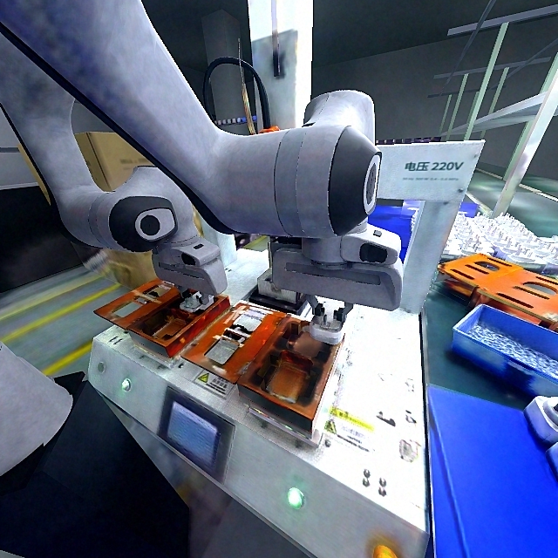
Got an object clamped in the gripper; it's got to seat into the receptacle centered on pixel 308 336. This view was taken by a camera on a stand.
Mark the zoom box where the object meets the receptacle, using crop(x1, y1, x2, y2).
crop(250, 250, 400, 400)
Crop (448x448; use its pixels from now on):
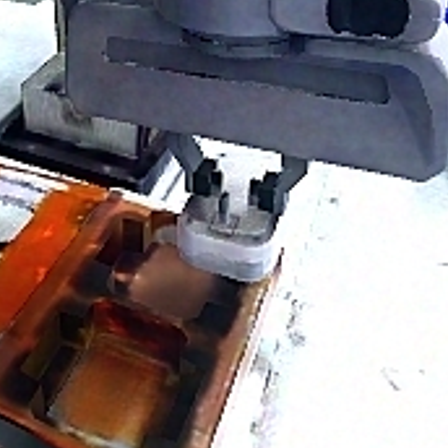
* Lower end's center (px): x=237, y=230
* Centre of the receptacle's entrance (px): x=173, y=259
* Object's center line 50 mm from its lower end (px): x=238, y=167
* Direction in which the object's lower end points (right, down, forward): [0.11, 0.84, 0.53]
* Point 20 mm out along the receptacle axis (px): x=173, y=236
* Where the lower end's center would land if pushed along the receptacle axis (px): x=233, y=267
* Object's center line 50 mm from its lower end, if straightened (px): x=244, y=166
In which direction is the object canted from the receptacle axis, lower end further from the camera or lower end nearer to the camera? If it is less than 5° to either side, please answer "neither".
neither
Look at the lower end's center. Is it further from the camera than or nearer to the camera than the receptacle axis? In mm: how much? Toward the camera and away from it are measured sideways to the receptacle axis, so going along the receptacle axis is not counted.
Unclear from this view: somewhere between 8.0 mm nearer and 3.0 mm further. A closer look or another angle would help.
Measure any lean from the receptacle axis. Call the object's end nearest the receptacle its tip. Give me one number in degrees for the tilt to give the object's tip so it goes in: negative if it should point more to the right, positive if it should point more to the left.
+4°
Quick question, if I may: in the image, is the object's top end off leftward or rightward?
It is off 4° leftward.
